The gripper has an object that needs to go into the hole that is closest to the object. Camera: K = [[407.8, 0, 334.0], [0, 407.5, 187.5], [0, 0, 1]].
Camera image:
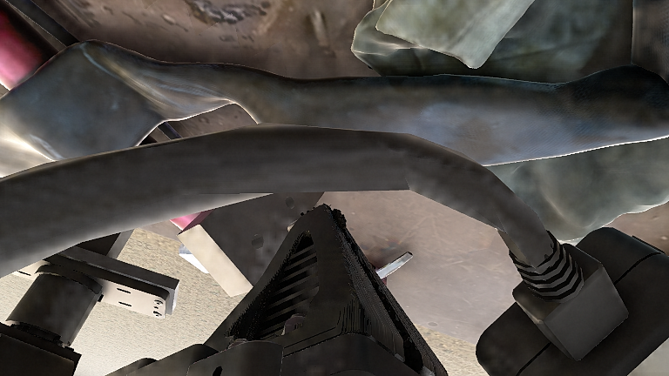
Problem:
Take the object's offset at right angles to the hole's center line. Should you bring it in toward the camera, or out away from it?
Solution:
In toward the camera
